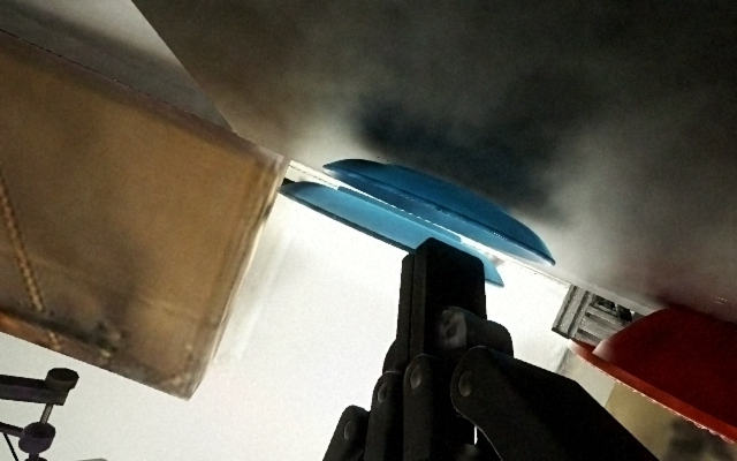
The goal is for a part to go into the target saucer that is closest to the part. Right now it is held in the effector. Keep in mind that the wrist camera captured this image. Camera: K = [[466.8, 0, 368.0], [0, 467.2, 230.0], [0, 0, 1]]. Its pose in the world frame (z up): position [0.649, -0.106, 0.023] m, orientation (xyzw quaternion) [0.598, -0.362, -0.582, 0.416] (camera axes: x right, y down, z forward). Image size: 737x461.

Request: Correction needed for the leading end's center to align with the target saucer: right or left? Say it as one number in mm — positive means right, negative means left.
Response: 13.5
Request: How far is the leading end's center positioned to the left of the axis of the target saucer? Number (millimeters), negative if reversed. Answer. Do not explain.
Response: 13.5
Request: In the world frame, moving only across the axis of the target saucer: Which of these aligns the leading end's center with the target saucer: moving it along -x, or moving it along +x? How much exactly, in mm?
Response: Can't tell exactly from this view: probably between 7.0 mm -x and 4.0 mm +x. I'd look again from closer, or from another side.
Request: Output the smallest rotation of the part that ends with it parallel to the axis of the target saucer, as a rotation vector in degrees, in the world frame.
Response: [0, 0, 0]
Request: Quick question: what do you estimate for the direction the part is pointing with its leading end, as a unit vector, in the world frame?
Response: [0.00, 0.00, -1.00]
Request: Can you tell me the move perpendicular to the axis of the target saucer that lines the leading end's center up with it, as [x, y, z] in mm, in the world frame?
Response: [1.9, -13.4, 0.0]
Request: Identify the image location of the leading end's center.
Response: (400, 211)
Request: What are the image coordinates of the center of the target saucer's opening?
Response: (433, 217)
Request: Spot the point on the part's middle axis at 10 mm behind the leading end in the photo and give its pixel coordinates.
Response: (390, 234)
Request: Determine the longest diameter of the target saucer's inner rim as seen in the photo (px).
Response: 238
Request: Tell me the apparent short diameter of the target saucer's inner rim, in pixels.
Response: 14
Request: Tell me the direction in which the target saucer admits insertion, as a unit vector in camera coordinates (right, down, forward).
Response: [0.39, -0.92, -0.02]
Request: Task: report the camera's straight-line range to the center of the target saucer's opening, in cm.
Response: 19.2 cm
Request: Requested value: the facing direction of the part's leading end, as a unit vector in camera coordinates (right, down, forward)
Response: [0.39, -0.92, -0.03]
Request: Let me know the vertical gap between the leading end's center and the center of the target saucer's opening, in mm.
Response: 3.4
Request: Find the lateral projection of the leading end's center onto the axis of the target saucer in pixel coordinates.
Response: (430, 224)
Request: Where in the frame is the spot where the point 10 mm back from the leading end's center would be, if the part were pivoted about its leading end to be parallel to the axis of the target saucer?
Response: (390, 234)
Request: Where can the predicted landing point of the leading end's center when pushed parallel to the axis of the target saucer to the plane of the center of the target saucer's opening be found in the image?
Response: (403, 204)
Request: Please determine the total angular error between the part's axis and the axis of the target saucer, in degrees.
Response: 0
